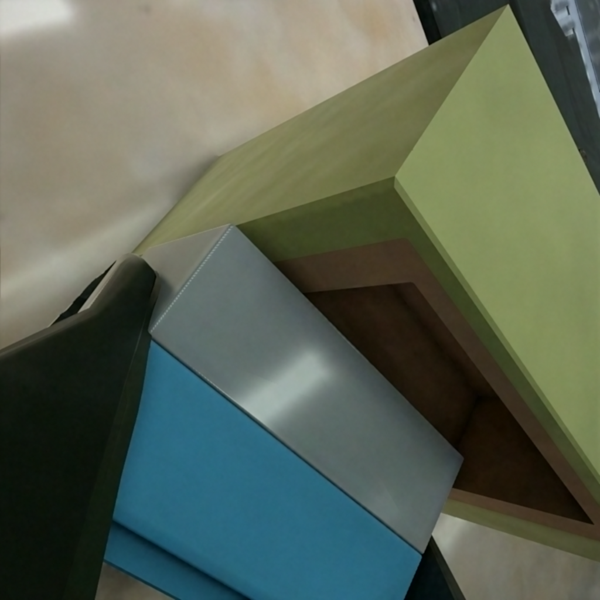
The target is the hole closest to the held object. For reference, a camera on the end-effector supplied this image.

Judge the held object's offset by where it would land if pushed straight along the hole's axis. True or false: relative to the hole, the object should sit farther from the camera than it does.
True
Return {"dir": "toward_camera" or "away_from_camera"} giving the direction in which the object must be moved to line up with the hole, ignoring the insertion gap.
{"dir": "away_from_camera"}
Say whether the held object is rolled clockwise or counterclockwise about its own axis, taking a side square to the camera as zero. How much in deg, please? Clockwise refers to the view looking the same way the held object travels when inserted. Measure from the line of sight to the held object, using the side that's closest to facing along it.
Clockwise, 33 deg
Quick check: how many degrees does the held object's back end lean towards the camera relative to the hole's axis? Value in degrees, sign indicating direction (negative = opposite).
-4
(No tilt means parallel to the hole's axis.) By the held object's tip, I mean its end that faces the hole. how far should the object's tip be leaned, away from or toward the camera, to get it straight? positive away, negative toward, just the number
+4°
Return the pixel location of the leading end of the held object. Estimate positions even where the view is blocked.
[308, 353]
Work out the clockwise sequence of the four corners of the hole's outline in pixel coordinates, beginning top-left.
[263, 297], [412, 281], [595, 525], [440, 484]
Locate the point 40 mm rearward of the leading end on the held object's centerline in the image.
[182, 560]
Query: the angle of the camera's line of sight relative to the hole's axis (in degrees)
67 deg
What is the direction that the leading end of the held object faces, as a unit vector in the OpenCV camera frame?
[0.50, -0.77, 0.39]
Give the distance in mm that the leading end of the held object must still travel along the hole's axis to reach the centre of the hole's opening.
3.2 mm
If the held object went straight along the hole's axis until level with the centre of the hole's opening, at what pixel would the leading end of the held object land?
[317, 340]
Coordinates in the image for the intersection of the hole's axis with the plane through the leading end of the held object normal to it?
[424, 426]
